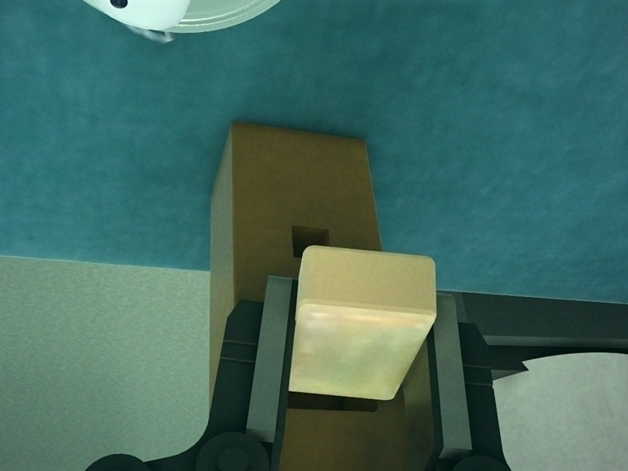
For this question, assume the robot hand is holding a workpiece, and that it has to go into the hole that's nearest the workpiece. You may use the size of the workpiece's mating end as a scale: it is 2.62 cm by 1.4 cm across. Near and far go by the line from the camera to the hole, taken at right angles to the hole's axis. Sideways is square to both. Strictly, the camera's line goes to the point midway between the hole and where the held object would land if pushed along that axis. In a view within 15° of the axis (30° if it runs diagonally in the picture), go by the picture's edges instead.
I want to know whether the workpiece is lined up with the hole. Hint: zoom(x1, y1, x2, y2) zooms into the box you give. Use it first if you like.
zoom(190, 191, 470, 471)
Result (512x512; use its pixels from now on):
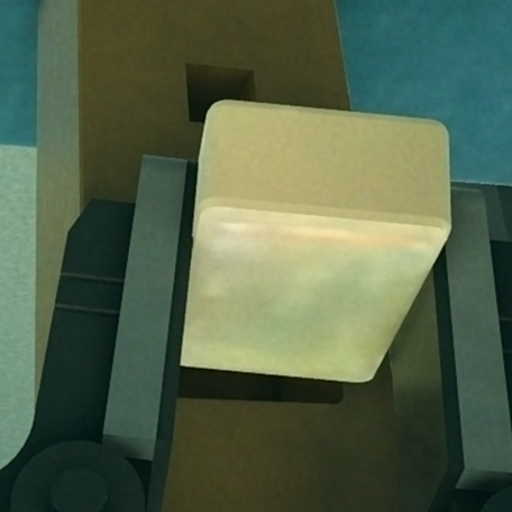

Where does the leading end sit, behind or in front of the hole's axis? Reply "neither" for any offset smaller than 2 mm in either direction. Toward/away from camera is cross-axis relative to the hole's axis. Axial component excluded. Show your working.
Leading end at (270, 329), hole at (244, 346)
Gap along the axis ≈ 19.8 mm
Pushed straight in, it lands at (228, 392)
Its miss has a component of 46.0 px toward the viewer
Scale that way ≈ 6.16 px/mm
Offset = 46.0 / 6.16 = 7.5 mm
=> In front

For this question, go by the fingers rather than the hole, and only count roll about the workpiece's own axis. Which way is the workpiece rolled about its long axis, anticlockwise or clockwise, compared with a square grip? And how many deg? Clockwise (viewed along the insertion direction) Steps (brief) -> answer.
Across its leading end, its midline runs from (173, 318) to (366, 340)
Square in the fingers, that would run from (173, 319) to (366, 339)
So it's rolled about 0°
=> 0 degrees

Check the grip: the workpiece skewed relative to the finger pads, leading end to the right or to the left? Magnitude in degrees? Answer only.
0 degrees

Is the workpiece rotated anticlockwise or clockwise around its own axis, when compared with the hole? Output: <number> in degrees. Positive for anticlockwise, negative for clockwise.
-8

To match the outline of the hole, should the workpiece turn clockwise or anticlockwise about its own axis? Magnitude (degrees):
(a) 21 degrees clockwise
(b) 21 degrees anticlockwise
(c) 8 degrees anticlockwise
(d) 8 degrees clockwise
c

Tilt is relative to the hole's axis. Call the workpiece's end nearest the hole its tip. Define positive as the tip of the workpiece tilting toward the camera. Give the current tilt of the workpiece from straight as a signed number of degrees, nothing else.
-7

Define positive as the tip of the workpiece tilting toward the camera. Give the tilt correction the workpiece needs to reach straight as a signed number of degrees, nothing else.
7
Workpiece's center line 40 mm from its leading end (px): (319, 171)
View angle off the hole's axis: 31 degrees
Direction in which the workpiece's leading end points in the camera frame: [-0.10, 0.57, 0.82]
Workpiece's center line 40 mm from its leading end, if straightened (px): (381, 163)
